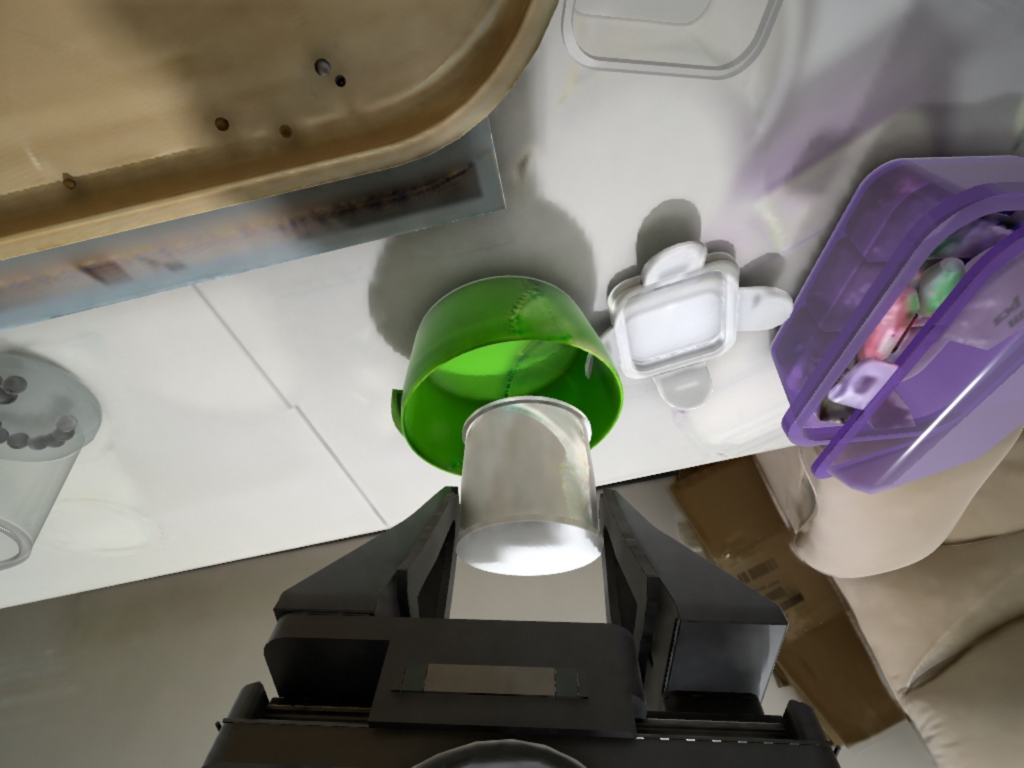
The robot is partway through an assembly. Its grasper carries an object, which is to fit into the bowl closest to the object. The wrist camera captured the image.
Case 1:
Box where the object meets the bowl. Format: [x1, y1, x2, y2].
[340, 90, 900, 650]
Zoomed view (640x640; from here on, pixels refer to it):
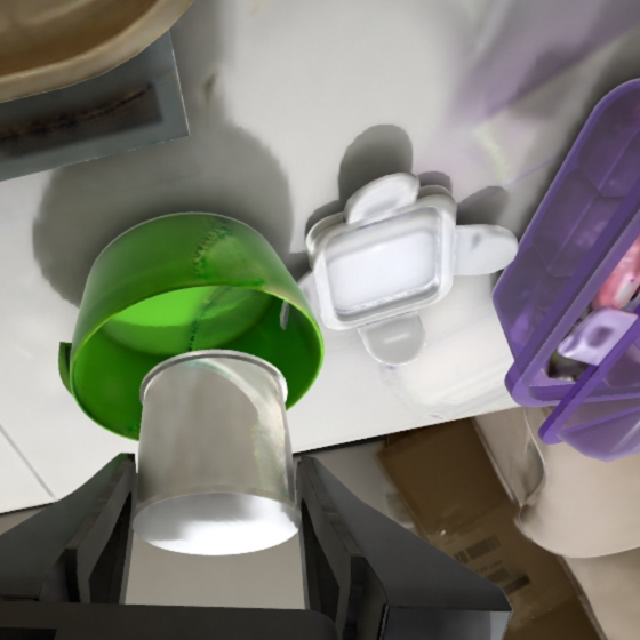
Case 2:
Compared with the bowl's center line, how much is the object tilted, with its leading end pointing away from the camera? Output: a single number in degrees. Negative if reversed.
-3
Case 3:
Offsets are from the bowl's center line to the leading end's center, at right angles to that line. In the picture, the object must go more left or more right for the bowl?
More left
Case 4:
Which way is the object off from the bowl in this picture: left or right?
right
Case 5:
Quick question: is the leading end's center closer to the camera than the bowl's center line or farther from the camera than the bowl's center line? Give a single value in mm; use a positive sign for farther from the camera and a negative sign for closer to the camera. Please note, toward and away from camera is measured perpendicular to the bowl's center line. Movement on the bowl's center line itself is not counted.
-23
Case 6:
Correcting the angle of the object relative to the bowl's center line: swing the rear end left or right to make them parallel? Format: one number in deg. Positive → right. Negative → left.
+8
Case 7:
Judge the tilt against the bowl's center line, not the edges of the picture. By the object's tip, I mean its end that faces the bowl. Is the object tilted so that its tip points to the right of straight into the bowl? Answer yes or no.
yes
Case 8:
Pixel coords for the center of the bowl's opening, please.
[199, 376]
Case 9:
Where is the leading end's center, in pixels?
[213, 392]
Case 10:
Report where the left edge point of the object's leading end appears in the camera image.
[140, 396]
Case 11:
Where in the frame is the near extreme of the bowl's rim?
[182, 289]
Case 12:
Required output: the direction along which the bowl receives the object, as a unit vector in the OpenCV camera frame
[-0.13, -0.74, 0.66]
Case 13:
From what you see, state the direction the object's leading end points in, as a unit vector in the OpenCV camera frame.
[0.00, -0.79, 0.62]
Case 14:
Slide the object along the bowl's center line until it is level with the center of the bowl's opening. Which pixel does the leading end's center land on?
[202, 336]
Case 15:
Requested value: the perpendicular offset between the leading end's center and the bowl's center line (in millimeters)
24
